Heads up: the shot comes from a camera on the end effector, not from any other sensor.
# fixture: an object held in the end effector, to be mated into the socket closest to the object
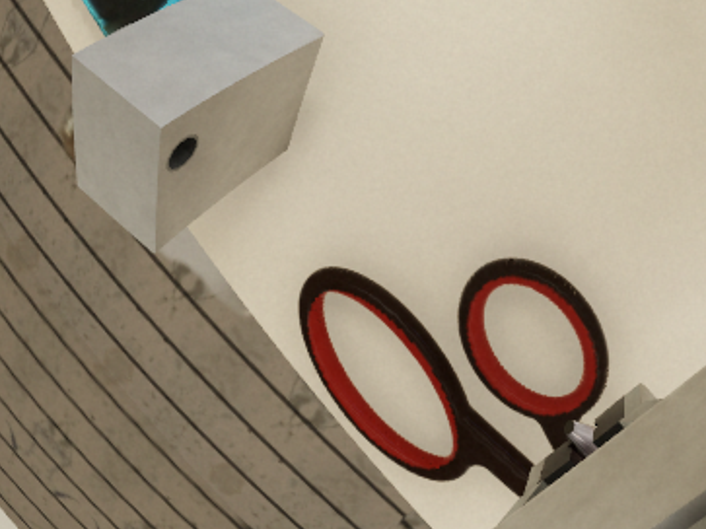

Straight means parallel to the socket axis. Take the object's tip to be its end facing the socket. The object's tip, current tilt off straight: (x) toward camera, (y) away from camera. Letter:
x
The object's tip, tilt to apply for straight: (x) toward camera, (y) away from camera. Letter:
y
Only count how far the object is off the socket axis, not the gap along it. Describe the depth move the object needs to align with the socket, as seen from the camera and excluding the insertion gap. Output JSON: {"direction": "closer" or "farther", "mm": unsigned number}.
{"direction": "farther", "mm": 3}
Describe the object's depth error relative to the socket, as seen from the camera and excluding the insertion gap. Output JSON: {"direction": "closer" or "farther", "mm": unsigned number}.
{"direction": "closer", "mm": 3}
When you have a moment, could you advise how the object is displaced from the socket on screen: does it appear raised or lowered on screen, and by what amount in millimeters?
Raised, 4 mm
